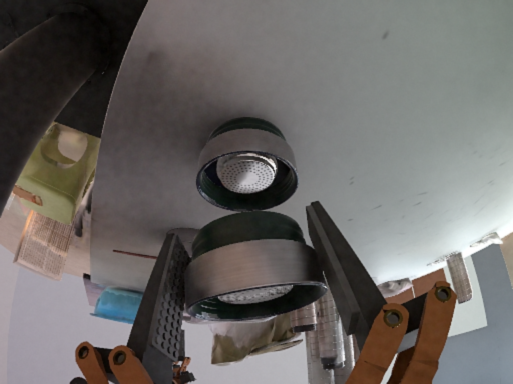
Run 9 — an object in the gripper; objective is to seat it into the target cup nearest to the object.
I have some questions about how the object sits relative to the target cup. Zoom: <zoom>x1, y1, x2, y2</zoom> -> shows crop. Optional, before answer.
<zoom>100, 100, 360, 360</zoom>
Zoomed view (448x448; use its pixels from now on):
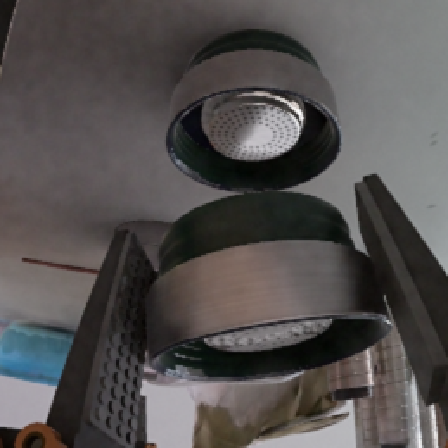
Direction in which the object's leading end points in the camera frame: [-0.16, -0.75, 0.64]
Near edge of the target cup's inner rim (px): (253, 90)

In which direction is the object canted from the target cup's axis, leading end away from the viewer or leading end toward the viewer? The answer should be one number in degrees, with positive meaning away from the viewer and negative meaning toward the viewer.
6

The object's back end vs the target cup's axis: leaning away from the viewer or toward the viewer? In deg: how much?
6° toward
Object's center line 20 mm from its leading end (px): (263, 303)

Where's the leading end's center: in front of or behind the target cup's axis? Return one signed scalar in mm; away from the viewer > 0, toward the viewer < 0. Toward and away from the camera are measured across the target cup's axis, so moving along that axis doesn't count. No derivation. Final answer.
-5.9

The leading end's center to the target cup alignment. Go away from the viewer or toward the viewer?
Away

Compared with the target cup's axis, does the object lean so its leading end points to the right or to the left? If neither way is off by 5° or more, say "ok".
Left

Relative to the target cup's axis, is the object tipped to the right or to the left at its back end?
Right
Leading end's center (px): (254, 245)
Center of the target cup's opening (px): (254, 149)
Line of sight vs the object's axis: 62°
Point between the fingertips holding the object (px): (248, 214)
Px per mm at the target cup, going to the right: 2.6
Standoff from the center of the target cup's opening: 41.9 mm
